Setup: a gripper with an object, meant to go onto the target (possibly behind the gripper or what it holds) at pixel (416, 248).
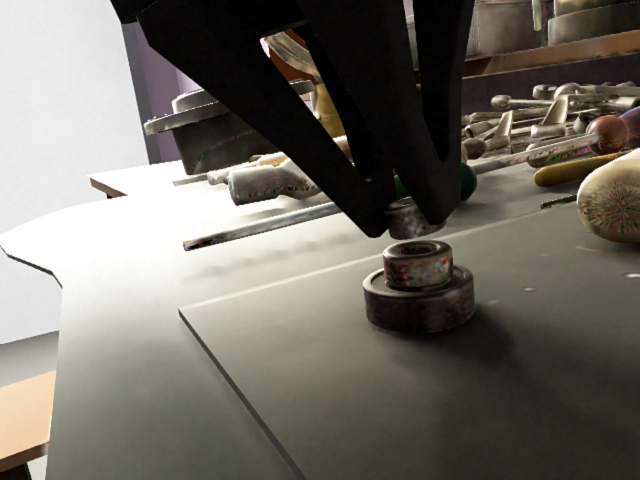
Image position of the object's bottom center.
[418, 231]

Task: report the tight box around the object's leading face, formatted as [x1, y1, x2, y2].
[390, 222, 447, 241]

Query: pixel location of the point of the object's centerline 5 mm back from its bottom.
[414, 214]

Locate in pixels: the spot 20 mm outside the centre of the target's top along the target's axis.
[410, 176]

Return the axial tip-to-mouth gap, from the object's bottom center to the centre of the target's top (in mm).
4 mm

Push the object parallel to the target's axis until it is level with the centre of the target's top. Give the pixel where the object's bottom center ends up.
[420, 246]

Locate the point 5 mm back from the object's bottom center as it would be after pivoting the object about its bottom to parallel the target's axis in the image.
[417, 213]

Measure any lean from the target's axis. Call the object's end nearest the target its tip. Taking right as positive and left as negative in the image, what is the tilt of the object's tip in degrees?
9°

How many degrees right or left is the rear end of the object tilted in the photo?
9° left.

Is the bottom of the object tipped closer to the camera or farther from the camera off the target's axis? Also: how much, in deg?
closer, 2 degrees

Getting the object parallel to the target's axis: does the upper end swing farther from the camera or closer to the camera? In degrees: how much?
closer, 2 degrees
